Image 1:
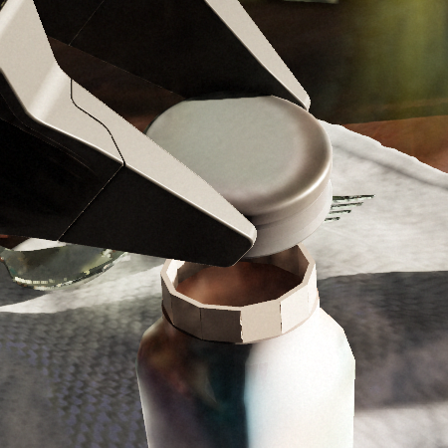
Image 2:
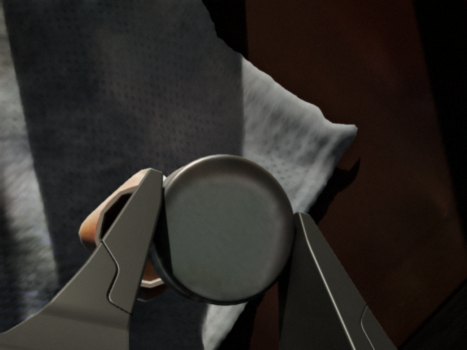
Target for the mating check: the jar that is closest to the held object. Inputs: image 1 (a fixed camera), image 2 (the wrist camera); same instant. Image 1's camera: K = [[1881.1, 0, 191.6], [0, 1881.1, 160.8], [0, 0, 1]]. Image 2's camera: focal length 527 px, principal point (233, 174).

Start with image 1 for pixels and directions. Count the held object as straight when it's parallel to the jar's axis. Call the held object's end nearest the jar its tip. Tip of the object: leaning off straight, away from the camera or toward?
Away

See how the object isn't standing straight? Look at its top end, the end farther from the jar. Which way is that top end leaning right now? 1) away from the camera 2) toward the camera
2

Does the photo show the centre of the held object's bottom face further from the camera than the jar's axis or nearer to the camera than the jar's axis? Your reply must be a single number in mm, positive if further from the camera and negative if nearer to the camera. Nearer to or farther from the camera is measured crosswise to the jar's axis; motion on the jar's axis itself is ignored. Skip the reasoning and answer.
-19.1

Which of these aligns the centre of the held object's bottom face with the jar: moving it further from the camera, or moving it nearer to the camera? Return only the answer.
further

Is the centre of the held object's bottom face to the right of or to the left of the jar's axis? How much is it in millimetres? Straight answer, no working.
right, 0.4 mm

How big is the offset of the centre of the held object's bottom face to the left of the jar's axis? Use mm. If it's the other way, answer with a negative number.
-0.4

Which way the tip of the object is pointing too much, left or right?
It points too much to the left.
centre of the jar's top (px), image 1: (237, 267)
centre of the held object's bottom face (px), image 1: (234, 194)
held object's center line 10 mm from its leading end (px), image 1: (234, 158)
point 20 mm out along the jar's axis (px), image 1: (232, 193)
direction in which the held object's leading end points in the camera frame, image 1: [0.02, 0.77, 0.64]
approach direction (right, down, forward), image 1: [0.07, 0.87, 0.48]
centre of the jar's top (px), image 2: (148, 235)
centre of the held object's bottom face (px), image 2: (214, 230)
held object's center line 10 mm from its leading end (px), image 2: (225, 228)
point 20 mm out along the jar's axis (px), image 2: (148, 236)
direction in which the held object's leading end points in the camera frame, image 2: [-0.35, 0.15, 0.93]
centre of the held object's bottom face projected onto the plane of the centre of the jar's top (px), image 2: (202, 230)
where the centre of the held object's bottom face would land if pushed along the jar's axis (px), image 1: (242, 312)

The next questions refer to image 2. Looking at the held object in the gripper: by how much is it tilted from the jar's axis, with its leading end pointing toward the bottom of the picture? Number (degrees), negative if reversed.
3

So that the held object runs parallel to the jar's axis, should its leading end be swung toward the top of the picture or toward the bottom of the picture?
up
